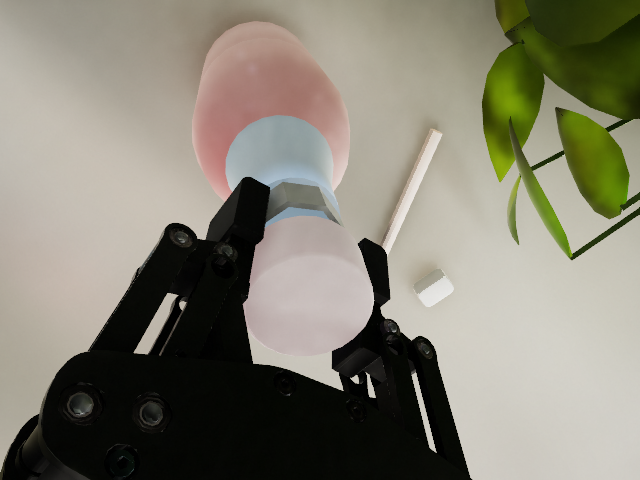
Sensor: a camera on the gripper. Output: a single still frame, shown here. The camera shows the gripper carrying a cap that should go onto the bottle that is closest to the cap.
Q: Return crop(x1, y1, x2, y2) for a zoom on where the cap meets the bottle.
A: crop(180, 100, 420, 340)
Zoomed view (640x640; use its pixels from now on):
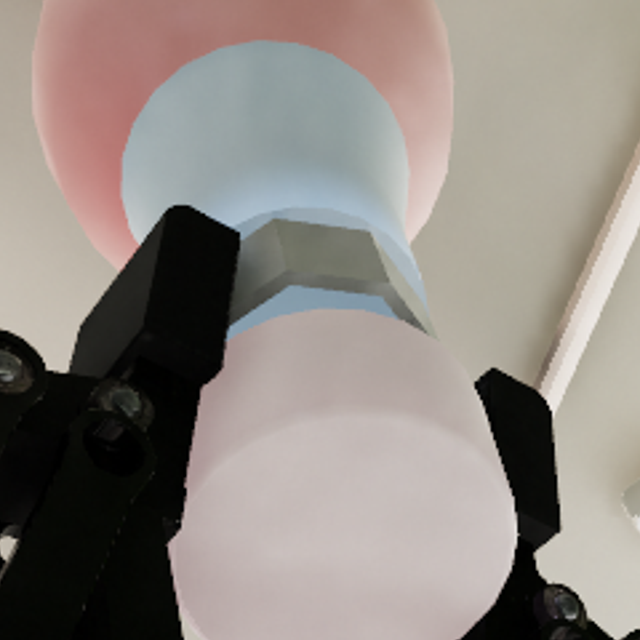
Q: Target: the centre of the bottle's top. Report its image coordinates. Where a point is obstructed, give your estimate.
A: [315, 390]
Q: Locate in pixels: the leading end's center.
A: [326, 449]
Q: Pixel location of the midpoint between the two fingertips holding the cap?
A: [322, 377]
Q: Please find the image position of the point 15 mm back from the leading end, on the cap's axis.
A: [343, 550]
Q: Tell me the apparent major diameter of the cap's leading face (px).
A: 324 px
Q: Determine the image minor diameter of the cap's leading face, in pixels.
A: 265 px
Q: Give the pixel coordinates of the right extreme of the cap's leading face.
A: [484, 415]
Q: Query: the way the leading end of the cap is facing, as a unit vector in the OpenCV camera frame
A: [-0.12, -0.52, 0.85]
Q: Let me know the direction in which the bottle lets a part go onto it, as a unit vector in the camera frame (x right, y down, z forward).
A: [-0.15, -0.45, 0.88]
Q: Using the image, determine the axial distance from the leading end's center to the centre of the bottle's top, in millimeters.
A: 2.1 mm
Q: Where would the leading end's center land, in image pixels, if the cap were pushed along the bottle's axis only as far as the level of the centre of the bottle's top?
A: [323, 438]
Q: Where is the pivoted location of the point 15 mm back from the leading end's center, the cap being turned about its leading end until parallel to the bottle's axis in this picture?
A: [347, 538]
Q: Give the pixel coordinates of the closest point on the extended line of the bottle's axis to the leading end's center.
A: [318, 400]
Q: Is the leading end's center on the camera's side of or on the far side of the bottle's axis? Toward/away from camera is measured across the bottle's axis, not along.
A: far side
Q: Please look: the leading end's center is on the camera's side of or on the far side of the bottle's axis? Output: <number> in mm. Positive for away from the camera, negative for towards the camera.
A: +5.2
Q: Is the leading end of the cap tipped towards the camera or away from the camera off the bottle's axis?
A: towards
